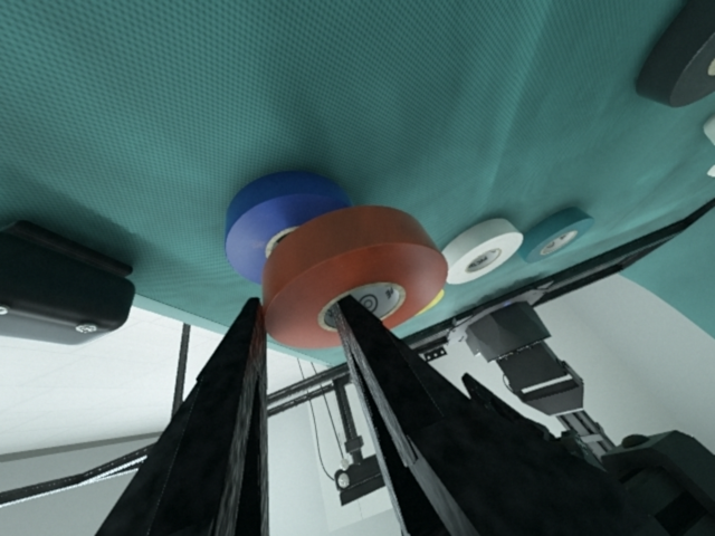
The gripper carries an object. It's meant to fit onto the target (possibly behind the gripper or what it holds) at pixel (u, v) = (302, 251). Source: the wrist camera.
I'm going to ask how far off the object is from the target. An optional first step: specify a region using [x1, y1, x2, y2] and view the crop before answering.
[170, 40, 500, 370]
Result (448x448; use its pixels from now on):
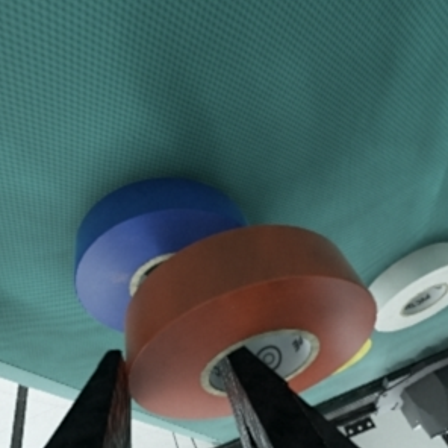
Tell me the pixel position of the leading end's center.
(244, 318)
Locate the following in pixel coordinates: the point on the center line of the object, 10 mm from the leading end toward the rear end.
(253, 342)
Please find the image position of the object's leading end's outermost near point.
(230, 227)
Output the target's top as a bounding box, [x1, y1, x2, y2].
[74, 208, 262, 338]
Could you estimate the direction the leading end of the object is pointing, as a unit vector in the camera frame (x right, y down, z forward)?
[-0.29, -0.76, 0.58]
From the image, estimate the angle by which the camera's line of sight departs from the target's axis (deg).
49°
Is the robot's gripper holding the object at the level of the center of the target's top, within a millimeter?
no
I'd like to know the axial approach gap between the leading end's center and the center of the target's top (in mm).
28.7 mm
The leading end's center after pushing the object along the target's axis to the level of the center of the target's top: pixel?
(223, 259)
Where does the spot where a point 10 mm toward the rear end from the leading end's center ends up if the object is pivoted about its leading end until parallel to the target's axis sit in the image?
(254, 343)
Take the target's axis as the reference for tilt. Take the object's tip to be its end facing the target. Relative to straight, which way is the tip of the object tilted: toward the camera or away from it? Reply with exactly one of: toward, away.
away
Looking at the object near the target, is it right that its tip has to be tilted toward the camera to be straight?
Yes
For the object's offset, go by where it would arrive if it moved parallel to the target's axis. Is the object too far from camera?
No
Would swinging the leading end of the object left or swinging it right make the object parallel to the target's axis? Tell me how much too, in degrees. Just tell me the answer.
left, 1°
